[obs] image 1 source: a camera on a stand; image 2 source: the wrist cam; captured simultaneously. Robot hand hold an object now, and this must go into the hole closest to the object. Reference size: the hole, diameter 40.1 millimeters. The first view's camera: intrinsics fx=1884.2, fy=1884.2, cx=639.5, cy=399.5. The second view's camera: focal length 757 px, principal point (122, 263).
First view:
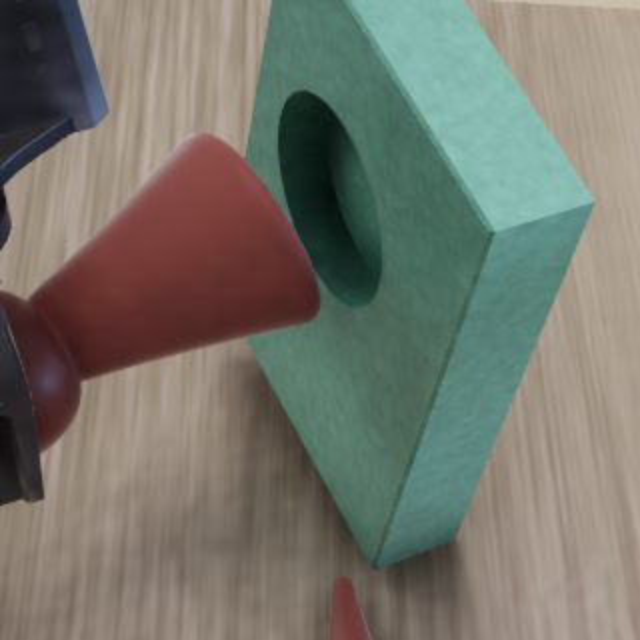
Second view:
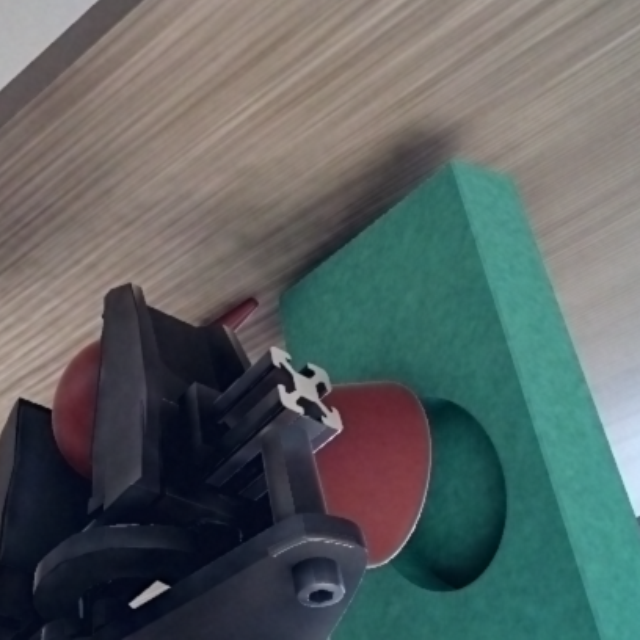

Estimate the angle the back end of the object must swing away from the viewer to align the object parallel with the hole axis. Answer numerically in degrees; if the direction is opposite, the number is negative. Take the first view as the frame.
-5.4
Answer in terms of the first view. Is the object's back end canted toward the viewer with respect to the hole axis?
no
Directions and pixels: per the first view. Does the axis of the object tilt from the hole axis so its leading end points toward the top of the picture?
yes
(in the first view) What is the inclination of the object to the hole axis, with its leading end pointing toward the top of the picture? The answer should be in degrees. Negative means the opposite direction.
15.3
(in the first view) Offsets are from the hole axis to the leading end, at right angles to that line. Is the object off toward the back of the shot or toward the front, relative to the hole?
Toward the back
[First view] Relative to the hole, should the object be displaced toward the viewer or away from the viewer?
Toward the viewer
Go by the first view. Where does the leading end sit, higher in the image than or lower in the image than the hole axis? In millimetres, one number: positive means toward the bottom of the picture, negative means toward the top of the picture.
0.6
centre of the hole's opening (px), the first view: (328, 200)
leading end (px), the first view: (262, 222)
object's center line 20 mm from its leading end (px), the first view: (166, 281)
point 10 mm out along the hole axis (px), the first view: (277, 214)
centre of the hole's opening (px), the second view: (428, 490)
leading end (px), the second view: (383, 474)
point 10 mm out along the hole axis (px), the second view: (391, 487)
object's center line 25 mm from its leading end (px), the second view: (272, 443)
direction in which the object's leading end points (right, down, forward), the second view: [0.95, 0.28, 0.09]
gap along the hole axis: 12.2 mm
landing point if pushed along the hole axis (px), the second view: (428, 478)
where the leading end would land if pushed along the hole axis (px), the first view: (324, 205)
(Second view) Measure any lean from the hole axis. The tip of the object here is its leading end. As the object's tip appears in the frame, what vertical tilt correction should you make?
Tip tilted up
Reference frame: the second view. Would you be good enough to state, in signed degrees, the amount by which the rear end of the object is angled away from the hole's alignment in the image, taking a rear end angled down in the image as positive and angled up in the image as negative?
-9.1°
